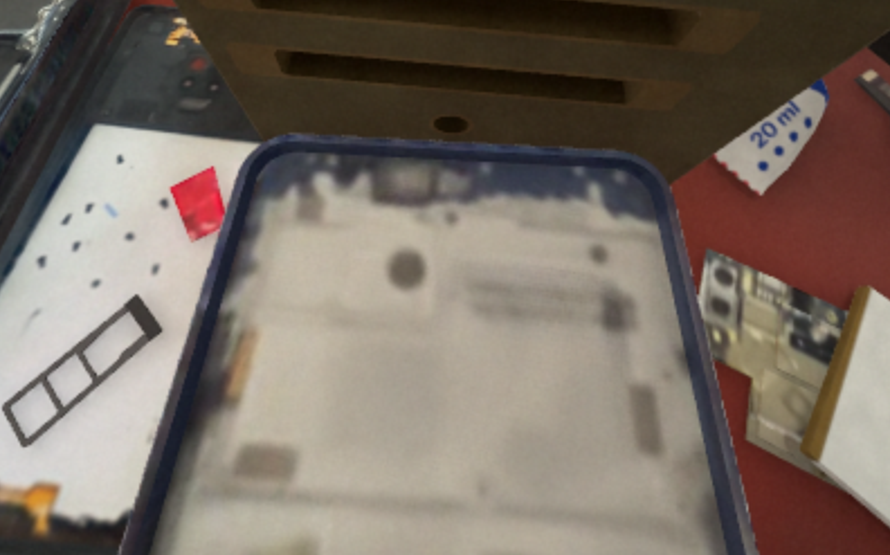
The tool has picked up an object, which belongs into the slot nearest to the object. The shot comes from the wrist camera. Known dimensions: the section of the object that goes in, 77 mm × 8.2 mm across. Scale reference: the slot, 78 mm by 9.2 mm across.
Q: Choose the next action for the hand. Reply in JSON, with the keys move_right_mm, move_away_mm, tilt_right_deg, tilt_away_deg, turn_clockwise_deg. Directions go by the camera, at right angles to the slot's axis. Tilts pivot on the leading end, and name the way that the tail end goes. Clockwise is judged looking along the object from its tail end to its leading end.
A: {"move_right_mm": -0.1, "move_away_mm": 2.3, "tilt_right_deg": -1, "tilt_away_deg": 1, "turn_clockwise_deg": 3}
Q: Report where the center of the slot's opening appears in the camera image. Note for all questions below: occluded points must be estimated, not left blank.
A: (459, 78)
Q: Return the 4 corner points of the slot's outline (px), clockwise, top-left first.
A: (271, 49), (647, 82), (628, 104), (282, 74)
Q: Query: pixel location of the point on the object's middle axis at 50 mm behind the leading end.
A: (443, 486)
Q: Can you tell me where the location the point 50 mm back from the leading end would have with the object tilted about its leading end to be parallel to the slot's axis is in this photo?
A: (437, 483)
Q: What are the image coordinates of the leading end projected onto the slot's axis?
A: (455, 153)
